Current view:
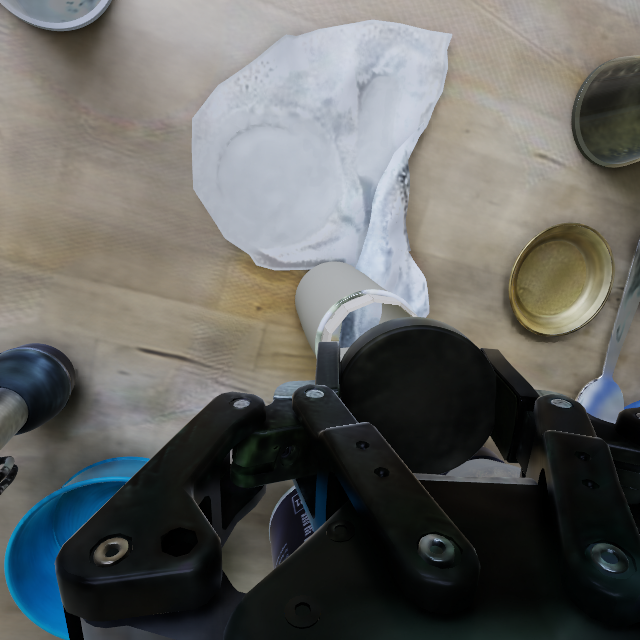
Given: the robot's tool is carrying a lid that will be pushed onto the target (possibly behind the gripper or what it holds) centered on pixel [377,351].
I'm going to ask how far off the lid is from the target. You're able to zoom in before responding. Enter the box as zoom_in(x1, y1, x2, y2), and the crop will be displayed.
zoom_in(260, 200, 570, 510)
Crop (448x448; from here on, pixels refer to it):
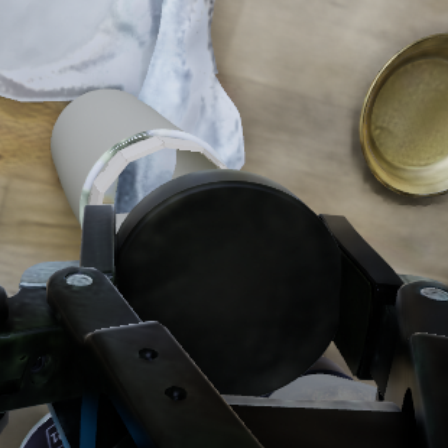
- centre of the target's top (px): (169, 219)
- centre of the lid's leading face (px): (217, 274)
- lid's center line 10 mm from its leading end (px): (225, 290)
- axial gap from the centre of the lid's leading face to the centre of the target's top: 39.3 mm
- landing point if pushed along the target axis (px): (168, 220)
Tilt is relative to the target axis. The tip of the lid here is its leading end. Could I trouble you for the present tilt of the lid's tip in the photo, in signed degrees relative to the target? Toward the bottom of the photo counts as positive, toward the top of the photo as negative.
+3°
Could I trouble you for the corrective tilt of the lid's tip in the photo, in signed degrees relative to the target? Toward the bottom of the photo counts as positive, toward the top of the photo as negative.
-3°
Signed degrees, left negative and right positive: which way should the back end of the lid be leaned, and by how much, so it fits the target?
+10°
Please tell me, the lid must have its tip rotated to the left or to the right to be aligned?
To the left.
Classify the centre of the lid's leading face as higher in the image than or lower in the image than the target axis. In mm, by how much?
lower, 0.3 mm
